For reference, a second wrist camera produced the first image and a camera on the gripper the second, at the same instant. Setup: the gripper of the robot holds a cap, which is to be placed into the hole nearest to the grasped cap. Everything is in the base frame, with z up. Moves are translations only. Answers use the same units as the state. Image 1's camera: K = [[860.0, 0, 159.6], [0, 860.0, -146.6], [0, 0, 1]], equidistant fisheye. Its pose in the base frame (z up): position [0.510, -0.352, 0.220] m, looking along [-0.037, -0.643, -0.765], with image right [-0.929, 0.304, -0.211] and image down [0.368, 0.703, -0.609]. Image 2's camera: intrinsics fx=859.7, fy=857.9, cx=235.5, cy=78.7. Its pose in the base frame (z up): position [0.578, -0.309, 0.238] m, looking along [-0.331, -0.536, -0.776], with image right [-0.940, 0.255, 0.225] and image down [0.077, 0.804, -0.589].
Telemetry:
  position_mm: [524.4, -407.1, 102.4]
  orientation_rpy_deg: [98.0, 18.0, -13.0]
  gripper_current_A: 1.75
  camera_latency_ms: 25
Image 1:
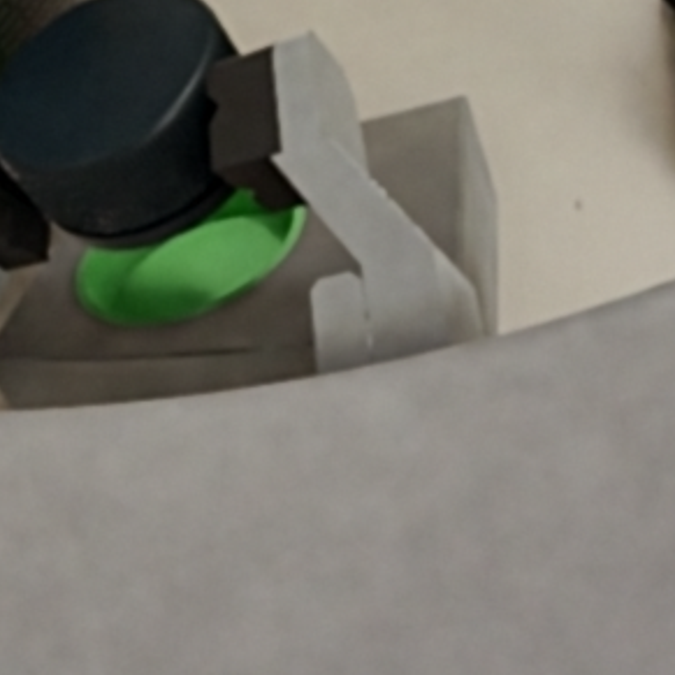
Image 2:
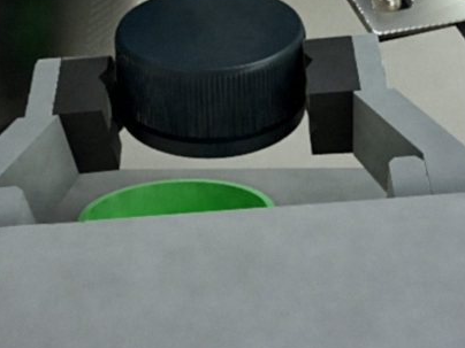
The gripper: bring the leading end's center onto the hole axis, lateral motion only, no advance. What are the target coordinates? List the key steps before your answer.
Now at [524.4, -407.1, 102.4]
Move by [4.1, -13.4, -12.3]
x: 524.4 + 4.1 = 528.5
y: -407.1 - 13.4 = -420.5
z: 102.4 - 12.3 = 90.1
Final answer: [528.5, -420.5, 90.1]
